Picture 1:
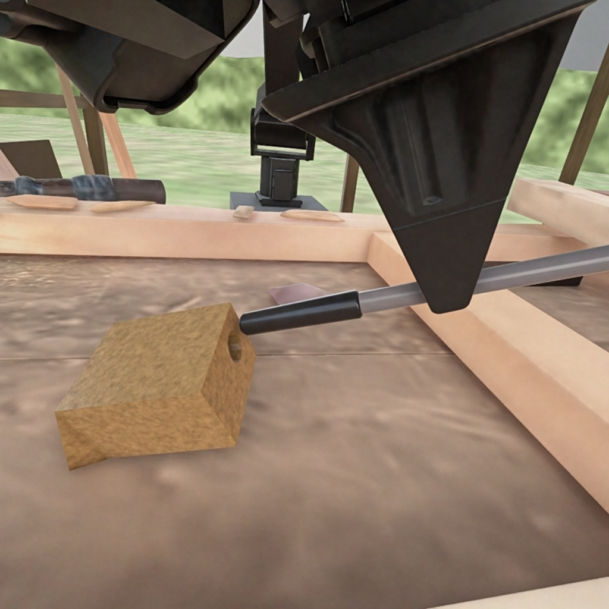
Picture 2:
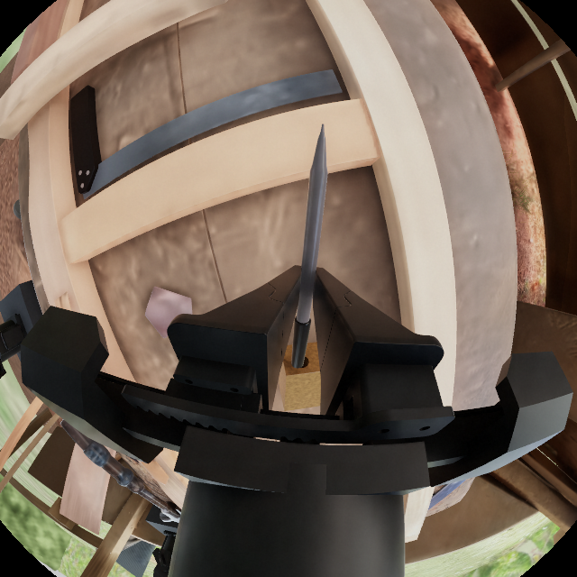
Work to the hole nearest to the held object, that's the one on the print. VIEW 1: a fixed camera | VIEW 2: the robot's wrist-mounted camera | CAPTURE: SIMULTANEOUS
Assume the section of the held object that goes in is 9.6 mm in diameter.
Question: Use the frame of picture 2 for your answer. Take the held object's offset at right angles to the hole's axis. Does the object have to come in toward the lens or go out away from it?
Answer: out
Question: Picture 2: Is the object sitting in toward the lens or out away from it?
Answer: in
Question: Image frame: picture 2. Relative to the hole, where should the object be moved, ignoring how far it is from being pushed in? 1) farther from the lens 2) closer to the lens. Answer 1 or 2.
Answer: 1
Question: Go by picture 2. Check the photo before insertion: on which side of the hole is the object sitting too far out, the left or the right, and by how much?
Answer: The left, 2 mm
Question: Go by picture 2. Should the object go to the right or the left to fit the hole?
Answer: It should go to the right.
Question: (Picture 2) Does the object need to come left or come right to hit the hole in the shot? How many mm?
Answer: Right, 2 mm
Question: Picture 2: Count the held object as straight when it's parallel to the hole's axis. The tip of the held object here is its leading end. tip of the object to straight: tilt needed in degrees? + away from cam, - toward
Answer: -1.5°
